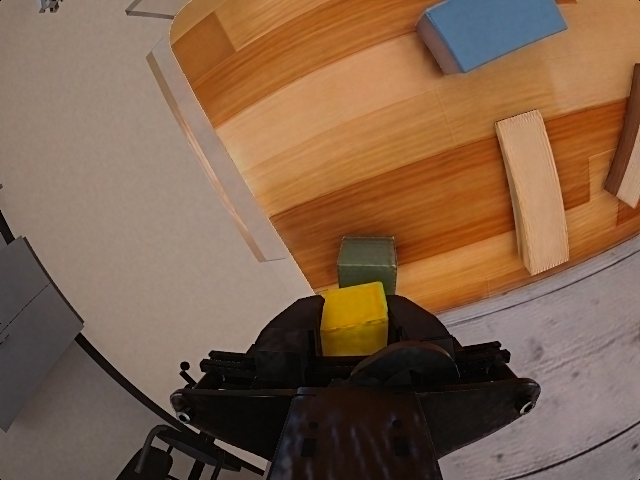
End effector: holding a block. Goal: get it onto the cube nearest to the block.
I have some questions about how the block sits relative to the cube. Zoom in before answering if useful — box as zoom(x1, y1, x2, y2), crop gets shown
zoom(290, 240, 460, 410)
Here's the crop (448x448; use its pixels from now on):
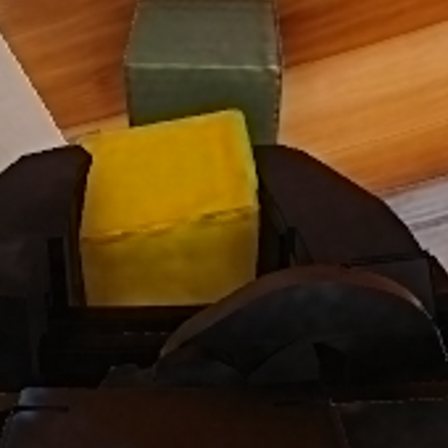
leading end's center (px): (173,186)
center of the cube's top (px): (203,127)
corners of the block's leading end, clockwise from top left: (75,134), (241,103), (261,232), (112,257)
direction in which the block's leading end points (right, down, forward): [0.08, -0.37, 0.93]
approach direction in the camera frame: [0.17, -0.51, 0.84]
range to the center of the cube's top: 14.3 cm
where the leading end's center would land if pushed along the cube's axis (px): (178,129)
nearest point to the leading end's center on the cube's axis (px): (199,185)
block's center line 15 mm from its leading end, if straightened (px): (166,250)

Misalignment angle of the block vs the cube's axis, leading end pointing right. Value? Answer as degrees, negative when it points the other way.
-5

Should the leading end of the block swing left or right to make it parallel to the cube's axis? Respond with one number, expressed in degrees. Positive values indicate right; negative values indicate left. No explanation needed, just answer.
5

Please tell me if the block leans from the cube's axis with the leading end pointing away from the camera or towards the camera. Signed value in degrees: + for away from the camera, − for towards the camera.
9

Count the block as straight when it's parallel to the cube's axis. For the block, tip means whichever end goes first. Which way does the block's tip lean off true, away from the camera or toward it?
Away

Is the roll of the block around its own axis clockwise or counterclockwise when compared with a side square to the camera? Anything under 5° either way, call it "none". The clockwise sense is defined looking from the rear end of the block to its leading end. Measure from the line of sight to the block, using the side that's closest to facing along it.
counterclockwise

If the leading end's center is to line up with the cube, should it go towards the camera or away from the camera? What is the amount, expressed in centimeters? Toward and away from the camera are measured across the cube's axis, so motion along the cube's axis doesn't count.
0.09 cm towards

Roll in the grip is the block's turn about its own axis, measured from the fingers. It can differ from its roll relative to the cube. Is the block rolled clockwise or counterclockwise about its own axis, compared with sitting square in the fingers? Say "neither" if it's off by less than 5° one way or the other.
counterclockwise

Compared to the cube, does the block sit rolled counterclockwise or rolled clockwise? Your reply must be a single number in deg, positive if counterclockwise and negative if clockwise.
9

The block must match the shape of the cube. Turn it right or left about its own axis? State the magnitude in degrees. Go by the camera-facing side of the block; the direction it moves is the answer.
9° right
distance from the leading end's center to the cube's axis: 0.48 cm
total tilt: 11°
